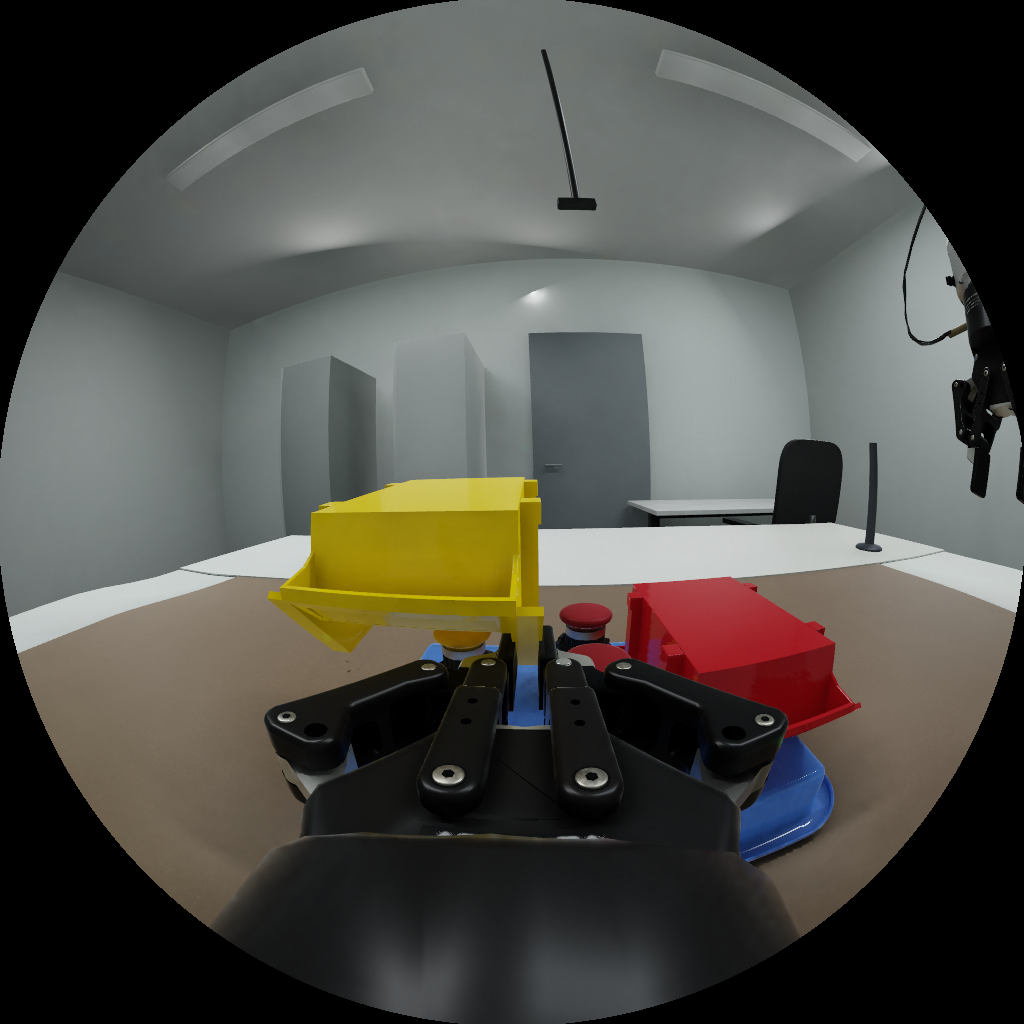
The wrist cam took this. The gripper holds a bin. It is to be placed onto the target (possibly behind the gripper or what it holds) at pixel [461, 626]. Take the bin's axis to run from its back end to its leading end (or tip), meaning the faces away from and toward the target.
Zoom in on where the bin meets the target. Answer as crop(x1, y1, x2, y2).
crop(330, 410, 610, 690)
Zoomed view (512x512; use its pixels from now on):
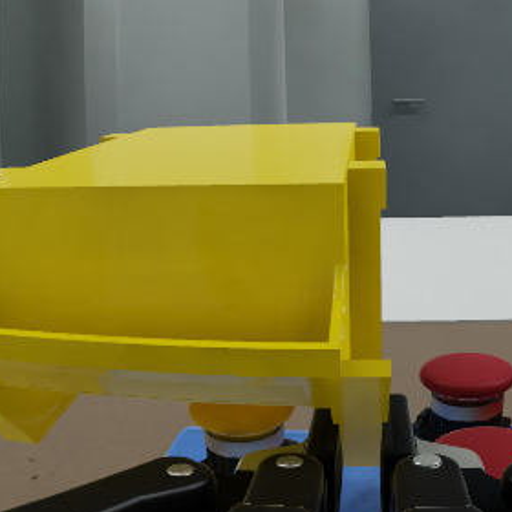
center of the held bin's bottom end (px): x=229, y=352
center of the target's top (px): x=240, y=396
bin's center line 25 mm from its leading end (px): x=224, y=288
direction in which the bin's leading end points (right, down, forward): [0.02, 0.98, 0.19]
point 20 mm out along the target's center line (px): x=236, y=346
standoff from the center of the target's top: 17.1 mm
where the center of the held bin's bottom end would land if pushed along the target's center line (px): x=233, y=394
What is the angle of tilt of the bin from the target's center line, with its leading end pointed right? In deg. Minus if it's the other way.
0
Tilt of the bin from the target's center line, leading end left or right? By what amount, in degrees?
0°
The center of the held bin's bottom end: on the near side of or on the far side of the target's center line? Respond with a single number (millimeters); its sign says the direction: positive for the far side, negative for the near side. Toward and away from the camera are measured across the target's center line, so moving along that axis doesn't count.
2.2
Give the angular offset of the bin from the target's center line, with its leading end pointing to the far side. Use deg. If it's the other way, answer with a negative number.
4
